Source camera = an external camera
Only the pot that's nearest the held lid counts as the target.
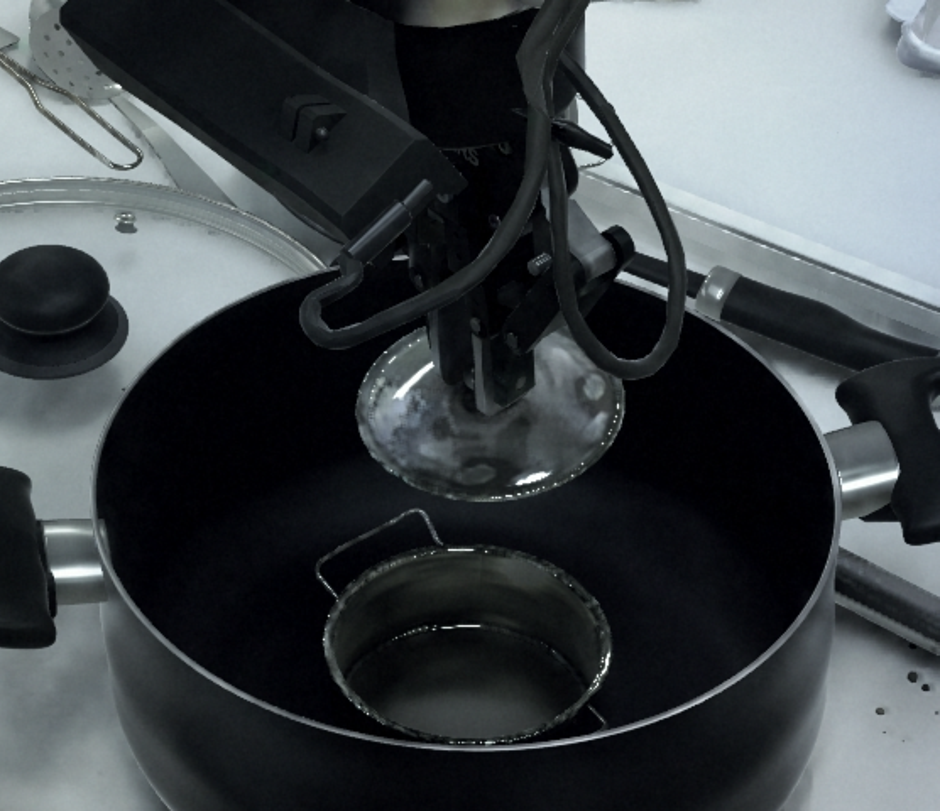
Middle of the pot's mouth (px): [465, 482]
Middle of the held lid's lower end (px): [490, 407]
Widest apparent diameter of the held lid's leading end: 269 px
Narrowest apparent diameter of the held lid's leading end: 185 px
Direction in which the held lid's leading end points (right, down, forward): [0.06, 0.72, 0.69]
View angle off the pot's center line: 49°
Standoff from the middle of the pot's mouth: 5 mm
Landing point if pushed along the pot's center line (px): [489, 418]
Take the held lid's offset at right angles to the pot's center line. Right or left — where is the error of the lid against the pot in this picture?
Right
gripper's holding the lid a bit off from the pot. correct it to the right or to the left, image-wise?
to the left
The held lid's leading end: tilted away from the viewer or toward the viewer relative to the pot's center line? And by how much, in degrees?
5° away
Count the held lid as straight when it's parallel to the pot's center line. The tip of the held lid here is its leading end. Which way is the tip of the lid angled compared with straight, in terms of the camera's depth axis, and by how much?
Away from the camera, 5°
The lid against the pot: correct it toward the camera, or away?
toward the camera
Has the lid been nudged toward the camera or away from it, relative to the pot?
Away from it
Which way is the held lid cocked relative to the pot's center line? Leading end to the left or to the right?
Right
